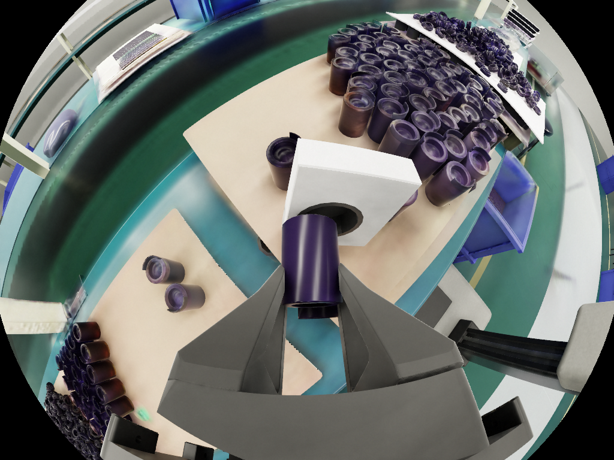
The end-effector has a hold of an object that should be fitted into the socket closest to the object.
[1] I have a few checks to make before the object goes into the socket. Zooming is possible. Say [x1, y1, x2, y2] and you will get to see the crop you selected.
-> [200, 170, 390, 360]
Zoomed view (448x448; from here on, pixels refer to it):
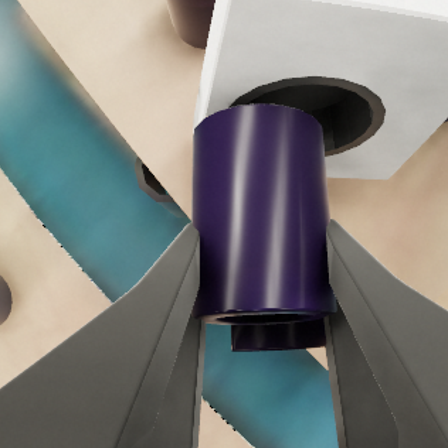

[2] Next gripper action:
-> Tilt the object's tail end 3 degrees closer to the camera, pivoting on its leading end. Shift the object 11.2 mm right and 3.6 mm farther from the camera. Then guide it straight in.
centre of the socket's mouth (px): (304,124)
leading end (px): (257,133)
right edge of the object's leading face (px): (322,129)
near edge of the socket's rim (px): (304,84)
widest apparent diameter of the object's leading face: 129 px
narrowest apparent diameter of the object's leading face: 57 px
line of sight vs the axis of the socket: 60 degrees
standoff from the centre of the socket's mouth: 3.8 mm
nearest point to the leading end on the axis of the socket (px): (305,137)
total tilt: 3 degrees
